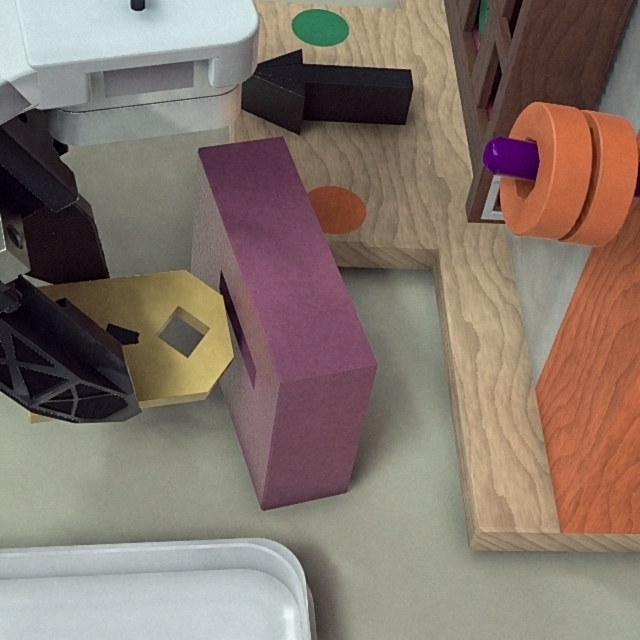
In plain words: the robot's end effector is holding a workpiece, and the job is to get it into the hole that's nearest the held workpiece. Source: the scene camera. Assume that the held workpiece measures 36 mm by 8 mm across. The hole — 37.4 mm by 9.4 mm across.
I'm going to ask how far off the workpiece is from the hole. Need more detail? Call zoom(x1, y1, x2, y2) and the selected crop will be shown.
zoom(100, 230, 320, 450)
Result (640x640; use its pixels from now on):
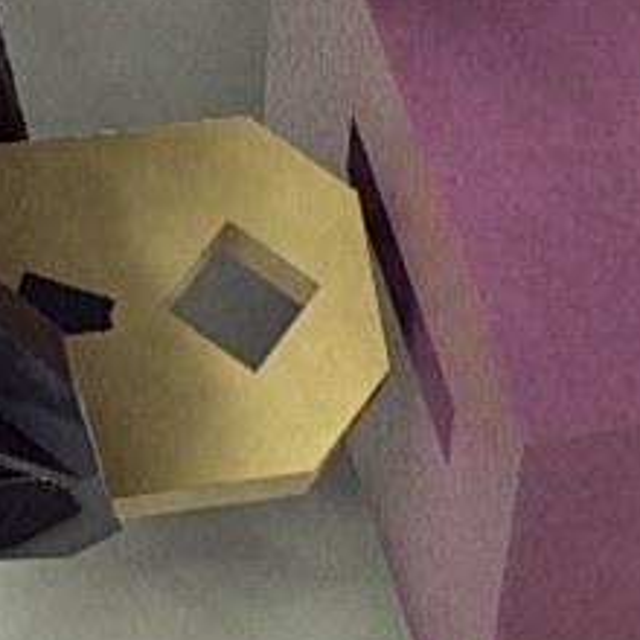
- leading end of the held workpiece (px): (369, 292)
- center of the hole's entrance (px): (398, 285)
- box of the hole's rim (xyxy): [346, 110, 455, 467]
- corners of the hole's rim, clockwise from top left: (351, 110), (455, 408), (447, 467), (346, 171)
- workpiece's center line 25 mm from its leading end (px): (112, 324)
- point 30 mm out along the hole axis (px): (93, 339)
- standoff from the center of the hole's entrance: 3 mm
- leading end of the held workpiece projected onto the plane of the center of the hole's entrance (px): (398, 287)
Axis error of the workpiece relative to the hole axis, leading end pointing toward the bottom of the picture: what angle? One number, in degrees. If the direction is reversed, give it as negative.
3
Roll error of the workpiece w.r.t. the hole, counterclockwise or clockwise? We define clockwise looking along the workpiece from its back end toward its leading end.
clockwise
